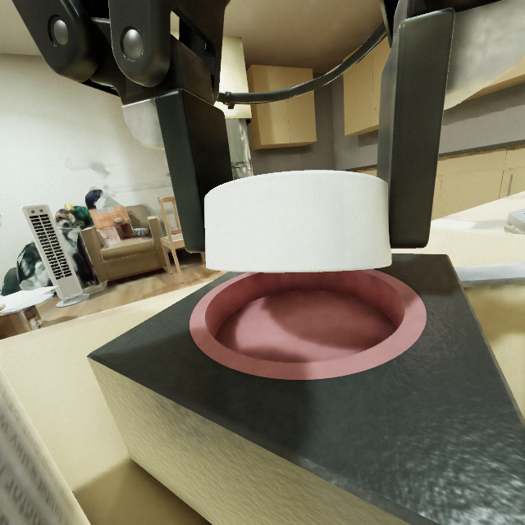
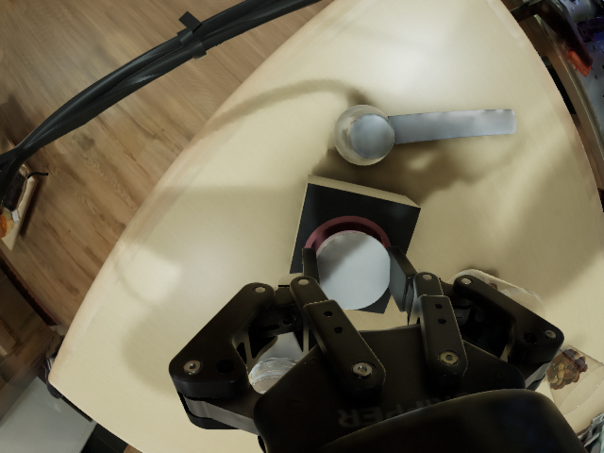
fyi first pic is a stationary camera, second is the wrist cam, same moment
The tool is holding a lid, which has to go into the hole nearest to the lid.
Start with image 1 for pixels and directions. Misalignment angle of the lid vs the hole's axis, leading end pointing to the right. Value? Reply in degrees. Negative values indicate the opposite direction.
-4
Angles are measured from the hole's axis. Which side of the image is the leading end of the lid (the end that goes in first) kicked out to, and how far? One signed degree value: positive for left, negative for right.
4°
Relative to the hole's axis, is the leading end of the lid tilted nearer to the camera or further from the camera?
Nearer
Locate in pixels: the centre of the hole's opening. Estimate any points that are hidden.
(297, 296)
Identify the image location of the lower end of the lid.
(293, 264)
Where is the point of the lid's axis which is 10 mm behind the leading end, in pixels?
(293, 225)
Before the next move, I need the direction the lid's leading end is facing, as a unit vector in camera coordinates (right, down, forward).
[0.03, 1.00, 0.05]
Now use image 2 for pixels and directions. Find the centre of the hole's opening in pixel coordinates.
(348, 259)
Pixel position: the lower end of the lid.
(349, 266)
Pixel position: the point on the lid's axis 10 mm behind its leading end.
(352, 269)
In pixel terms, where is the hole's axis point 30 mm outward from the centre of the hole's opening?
(354, 282)
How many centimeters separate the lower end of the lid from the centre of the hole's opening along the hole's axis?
0.9 cm
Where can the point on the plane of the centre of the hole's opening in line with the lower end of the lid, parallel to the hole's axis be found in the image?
(347, 260)
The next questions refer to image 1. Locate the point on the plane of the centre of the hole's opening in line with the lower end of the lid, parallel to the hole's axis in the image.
(297, 297)
